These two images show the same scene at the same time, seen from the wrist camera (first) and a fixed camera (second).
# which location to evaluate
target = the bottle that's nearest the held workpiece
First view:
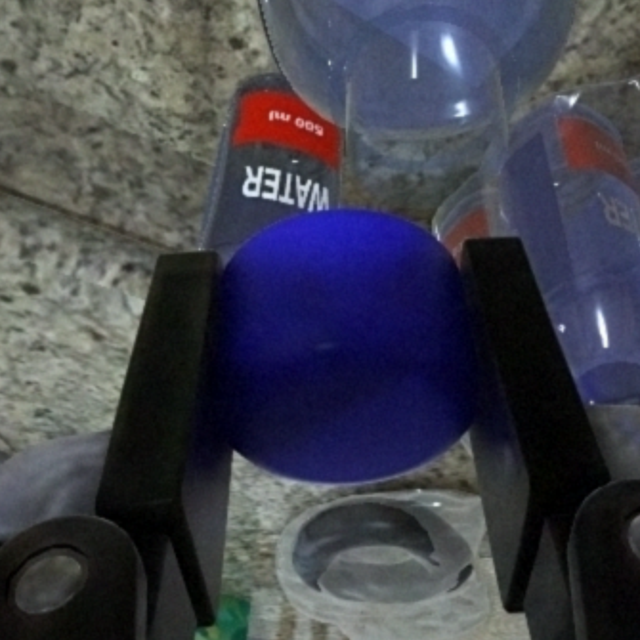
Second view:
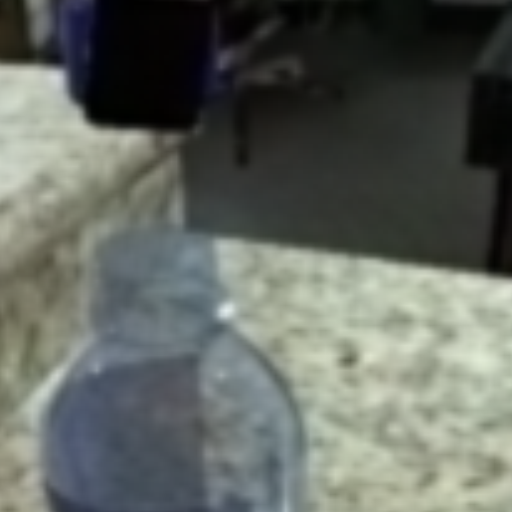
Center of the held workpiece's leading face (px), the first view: (341, 298)
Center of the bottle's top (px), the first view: (425, 149)
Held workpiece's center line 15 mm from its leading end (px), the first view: (346, 395)
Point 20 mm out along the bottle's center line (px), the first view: (431, 241)
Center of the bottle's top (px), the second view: (155, 248)
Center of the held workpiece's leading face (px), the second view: (142, 86)
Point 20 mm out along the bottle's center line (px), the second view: (147, 157)
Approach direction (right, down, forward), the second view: [0.10, 0.83, 0.55]
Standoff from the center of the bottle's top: 30.5 mm
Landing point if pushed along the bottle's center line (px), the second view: (153, 224)
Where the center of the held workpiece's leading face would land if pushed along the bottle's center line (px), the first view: (347, 147)
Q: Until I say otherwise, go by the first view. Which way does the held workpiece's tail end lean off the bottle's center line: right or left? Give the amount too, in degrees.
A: 4° right
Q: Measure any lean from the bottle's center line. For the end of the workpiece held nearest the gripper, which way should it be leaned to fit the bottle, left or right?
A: left
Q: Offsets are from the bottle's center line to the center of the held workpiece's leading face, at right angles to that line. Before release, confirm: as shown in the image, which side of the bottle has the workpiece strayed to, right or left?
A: Left
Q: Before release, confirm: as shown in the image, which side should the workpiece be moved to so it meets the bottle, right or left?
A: Right
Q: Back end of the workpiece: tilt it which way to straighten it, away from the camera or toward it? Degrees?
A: Away from the camera, 2°
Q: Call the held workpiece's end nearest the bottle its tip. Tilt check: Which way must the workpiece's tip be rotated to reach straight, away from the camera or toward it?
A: The tip must be rotated 2° toward the camera.
